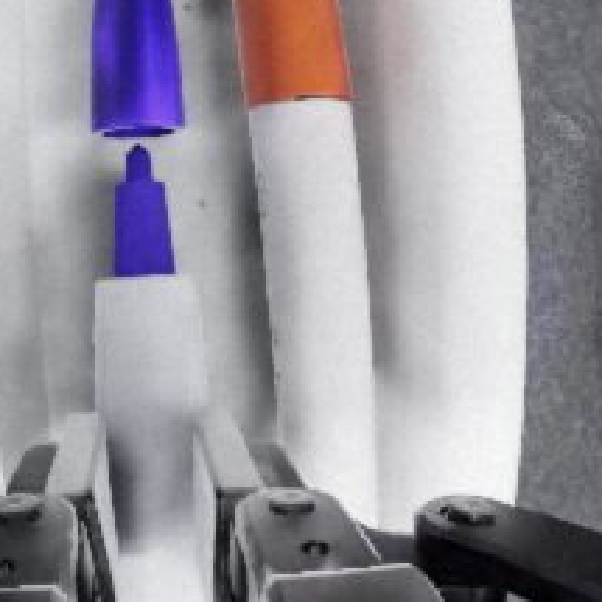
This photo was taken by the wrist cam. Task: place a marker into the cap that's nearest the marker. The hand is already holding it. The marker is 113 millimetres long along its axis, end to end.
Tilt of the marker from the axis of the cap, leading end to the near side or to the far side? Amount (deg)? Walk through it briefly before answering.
Leading end at x=137, y=142
50 mm back along its center line: x=155, y=453
If it were straight, that would be at x=154, y=446
The difference has a component of 9.1 px to the near side
At about 1.77 px/mm, that's 9.1 / 1.77 = 5.1 mm
Its tail end leans asin(5.1 / 50) = 6° that way, so its leading end points to the far side
Answer: far side, 6°
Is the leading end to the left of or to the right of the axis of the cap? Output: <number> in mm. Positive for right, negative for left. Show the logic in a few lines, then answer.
Leading end at x=137, y=142, cap at x=138, y=132
Gap along the axis ≈ 1.6 mm
Pushed straight in, it lands at x=137, y=133
Its miss has a component of 1.1 px left
Scale that way ≈ 6.28 px/mm
Offset = 1.1 / 6.28 = 0.2 mm
Answer: -0.2
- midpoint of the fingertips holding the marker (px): x=156, y=462
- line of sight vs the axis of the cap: 81°
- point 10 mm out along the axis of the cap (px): x=141, y=194
